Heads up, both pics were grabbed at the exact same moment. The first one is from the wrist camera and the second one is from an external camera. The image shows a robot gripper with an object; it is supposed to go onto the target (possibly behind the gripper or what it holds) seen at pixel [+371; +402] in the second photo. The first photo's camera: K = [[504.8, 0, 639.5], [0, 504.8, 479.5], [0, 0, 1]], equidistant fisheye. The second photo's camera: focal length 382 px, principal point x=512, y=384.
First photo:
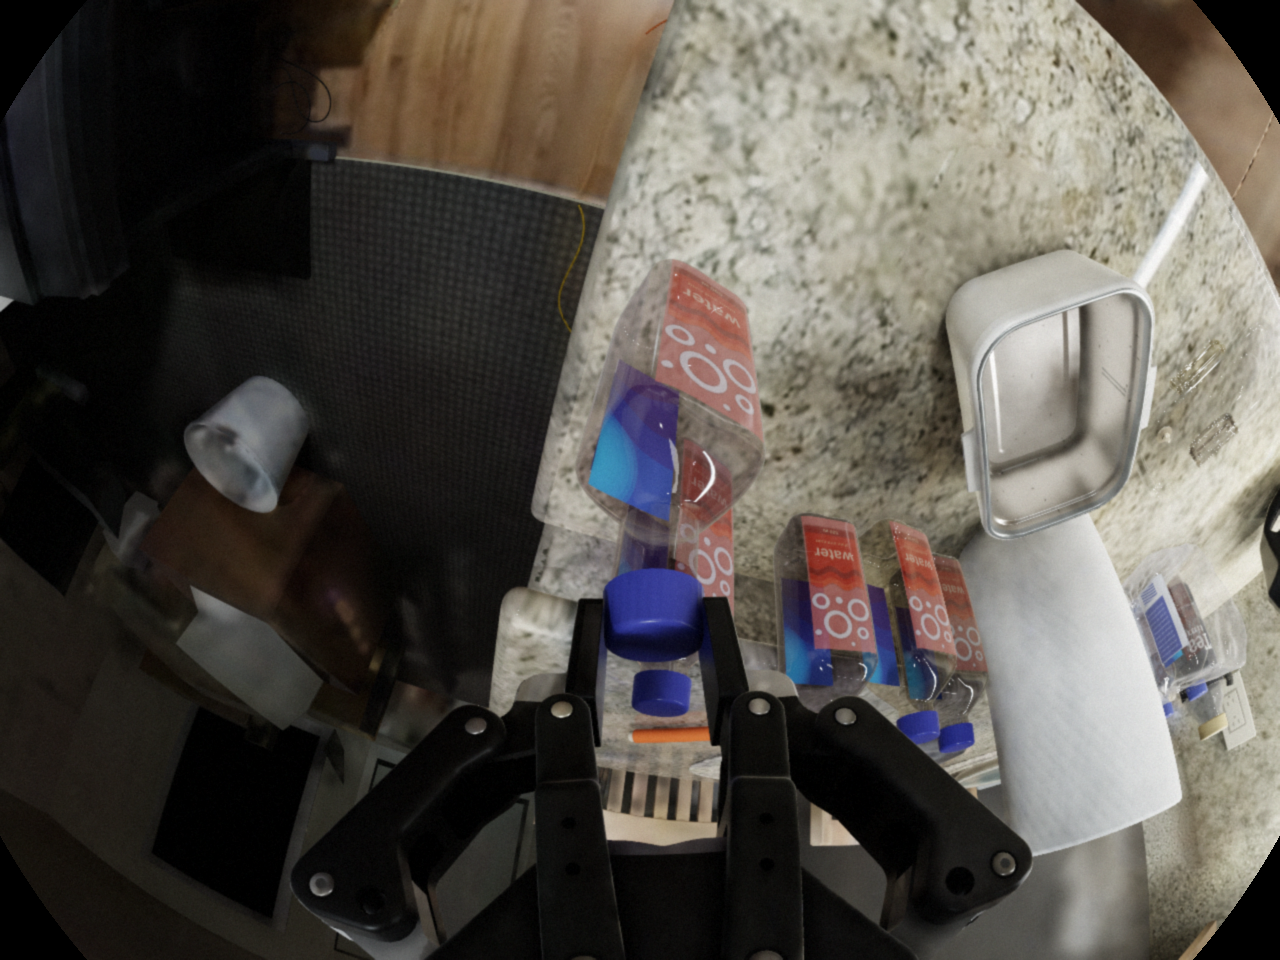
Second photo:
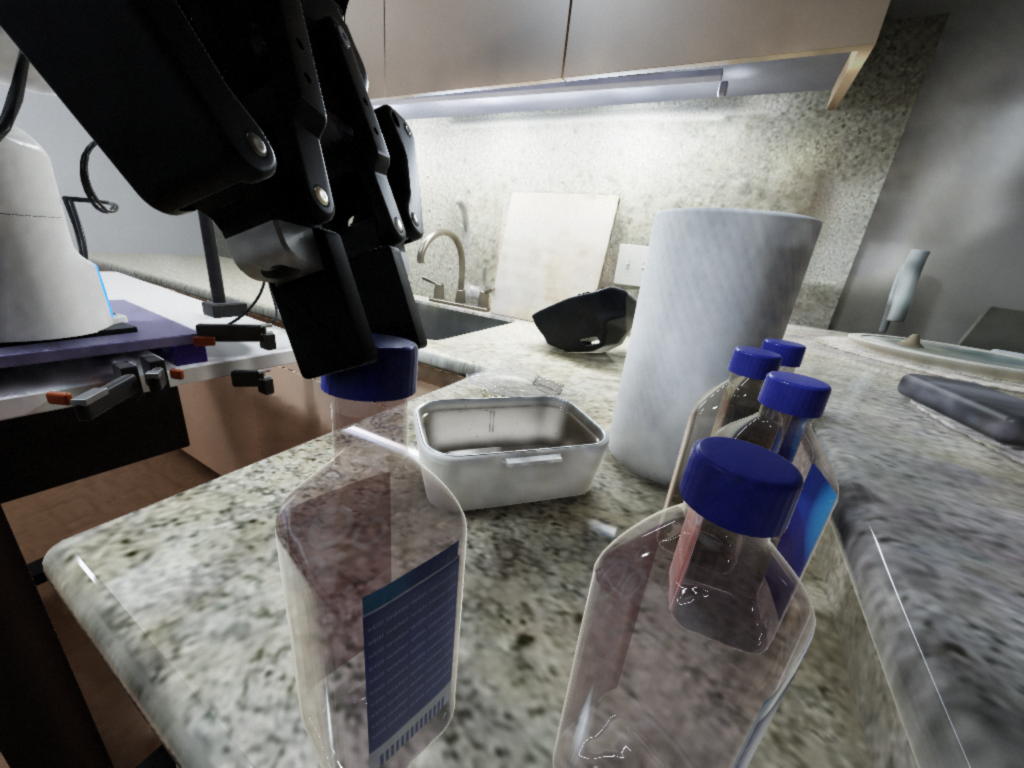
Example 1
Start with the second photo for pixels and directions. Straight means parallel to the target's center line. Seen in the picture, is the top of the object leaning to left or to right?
right

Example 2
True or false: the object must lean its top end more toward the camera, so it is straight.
True

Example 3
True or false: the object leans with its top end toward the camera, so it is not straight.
False
